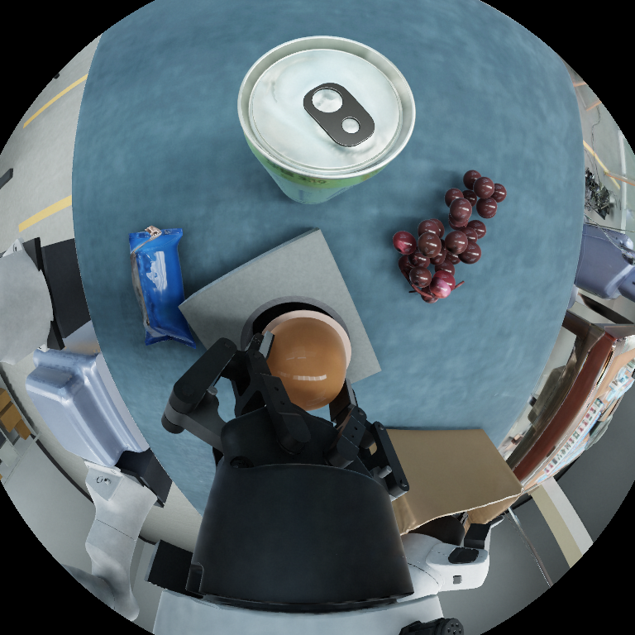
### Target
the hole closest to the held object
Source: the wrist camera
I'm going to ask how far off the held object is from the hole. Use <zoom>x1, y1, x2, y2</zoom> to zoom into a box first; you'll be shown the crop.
<zoom>210, 250, 410, 450</zoom>
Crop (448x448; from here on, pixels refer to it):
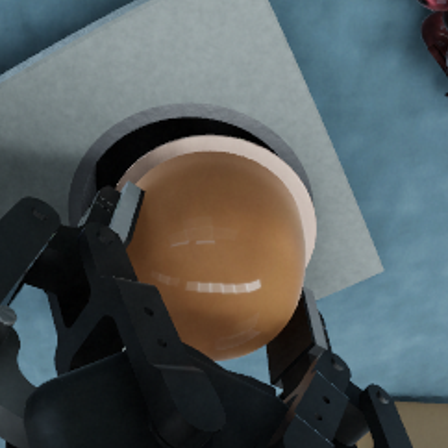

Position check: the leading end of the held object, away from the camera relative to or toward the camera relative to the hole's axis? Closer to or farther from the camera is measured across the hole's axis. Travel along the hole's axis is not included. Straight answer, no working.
Away

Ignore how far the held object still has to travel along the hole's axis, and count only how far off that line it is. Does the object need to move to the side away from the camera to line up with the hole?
No
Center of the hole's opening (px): [190, 221]
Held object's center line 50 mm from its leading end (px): [209, 314]
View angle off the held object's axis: 30°
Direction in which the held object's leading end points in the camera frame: [-0.04, -0.36, 0.93]
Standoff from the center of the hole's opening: 3.8 mm
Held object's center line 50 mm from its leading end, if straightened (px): [213, 320]
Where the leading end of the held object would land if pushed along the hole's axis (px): [210, 229]
